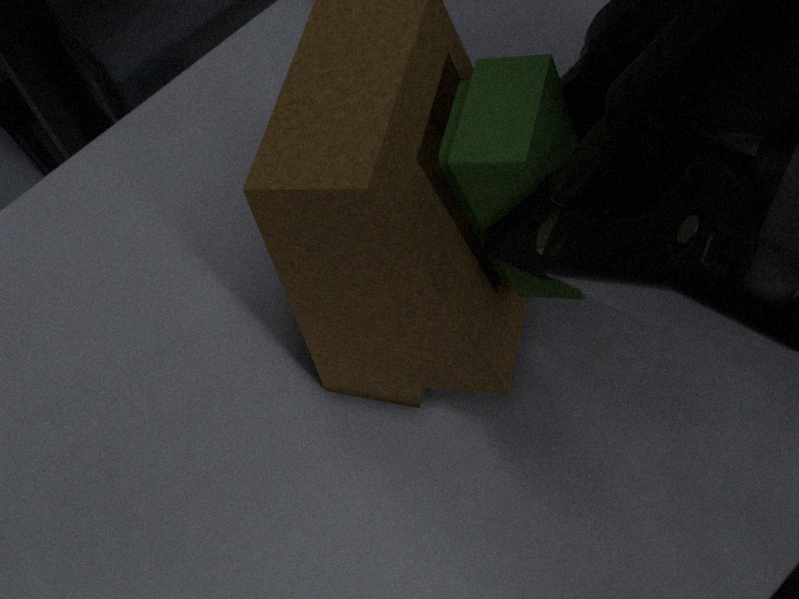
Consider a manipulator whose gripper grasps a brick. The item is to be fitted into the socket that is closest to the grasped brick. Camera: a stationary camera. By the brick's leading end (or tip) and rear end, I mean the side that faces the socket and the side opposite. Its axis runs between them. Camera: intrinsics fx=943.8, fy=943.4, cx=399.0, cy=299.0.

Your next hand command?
Move the brick 1.3 mm up in the image and 1.4 mm toward the camera. Then guide it straight in.
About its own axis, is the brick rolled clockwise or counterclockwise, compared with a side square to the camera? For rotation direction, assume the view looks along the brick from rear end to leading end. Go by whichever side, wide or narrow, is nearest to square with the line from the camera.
Clockwise
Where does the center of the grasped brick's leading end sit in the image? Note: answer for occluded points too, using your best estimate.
(482, 186)
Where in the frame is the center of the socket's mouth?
(474, 182)
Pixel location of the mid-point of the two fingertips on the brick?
(530, 202)
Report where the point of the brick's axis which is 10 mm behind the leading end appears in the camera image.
(518, 186)
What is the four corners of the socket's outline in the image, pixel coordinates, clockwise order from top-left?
(448, 52), (519, 199), (496, 293), (416, 159)
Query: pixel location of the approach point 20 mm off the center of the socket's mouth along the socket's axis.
(545, 181)
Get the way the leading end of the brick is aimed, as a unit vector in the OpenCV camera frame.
[-0.90, -0.05, 0.44]
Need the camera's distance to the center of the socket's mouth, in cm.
25.7 cm
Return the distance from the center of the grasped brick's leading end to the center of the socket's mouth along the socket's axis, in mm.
1.9
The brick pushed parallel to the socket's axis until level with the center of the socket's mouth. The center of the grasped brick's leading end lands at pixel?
(476, 186)
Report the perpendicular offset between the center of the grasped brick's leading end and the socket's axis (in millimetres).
1.9
